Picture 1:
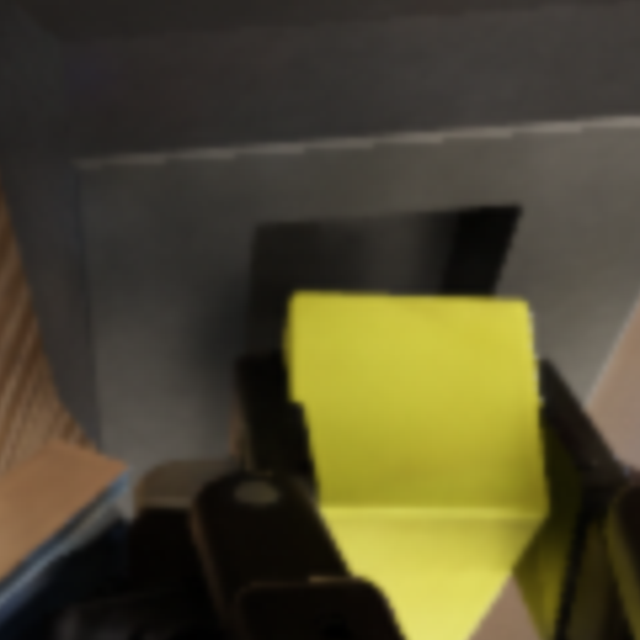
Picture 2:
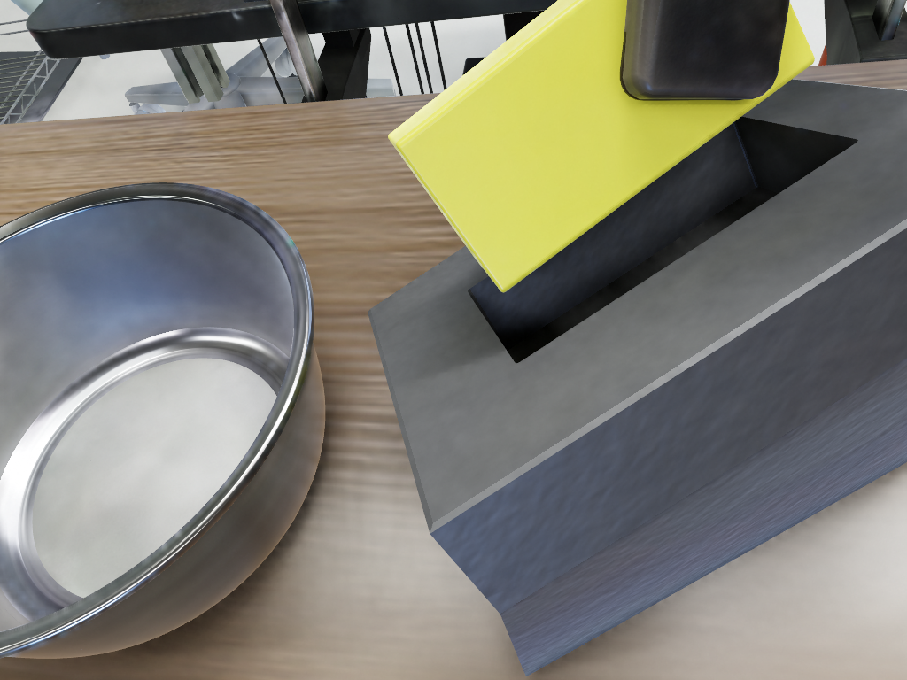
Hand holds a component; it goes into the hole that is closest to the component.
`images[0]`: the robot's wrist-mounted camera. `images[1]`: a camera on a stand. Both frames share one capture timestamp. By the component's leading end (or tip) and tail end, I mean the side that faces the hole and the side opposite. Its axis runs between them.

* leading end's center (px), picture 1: [373, 407]
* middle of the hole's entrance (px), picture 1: [359, 357]
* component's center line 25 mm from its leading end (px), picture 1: [383, 572]
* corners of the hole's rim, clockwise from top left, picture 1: [254, 224], [524, 203], [438, 455], [234, 475]
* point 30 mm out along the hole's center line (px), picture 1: [400, 538]
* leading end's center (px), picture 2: [623, 173]
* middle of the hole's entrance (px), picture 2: [636, 225]
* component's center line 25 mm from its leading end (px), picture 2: [548, 47]
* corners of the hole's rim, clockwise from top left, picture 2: [466, 290], [732, 114], [861, 139], [516, 364]
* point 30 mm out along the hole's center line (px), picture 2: [566, 77]
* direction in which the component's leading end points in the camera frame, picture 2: [0.58, 0.74, 0.34]
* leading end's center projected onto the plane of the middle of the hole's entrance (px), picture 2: [645, 219]
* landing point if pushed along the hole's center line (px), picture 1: [360, 349]
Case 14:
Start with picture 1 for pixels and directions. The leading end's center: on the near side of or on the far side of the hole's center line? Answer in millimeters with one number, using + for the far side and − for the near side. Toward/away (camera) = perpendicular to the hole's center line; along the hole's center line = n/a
-1.9
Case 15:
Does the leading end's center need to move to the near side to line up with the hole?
no
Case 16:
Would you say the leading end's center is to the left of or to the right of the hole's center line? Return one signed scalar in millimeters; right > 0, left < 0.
+0.3
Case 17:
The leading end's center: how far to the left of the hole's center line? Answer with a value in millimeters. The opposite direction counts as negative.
-0.3
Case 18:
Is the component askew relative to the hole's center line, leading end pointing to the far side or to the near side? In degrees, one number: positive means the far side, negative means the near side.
-2
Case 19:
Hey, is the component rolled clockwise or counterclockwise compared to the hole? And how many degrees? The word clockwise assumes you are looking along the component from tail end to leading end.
clockwise, 1°
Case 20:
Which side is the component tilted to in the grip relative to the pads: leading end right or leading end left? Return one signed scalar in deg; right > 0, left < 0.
0
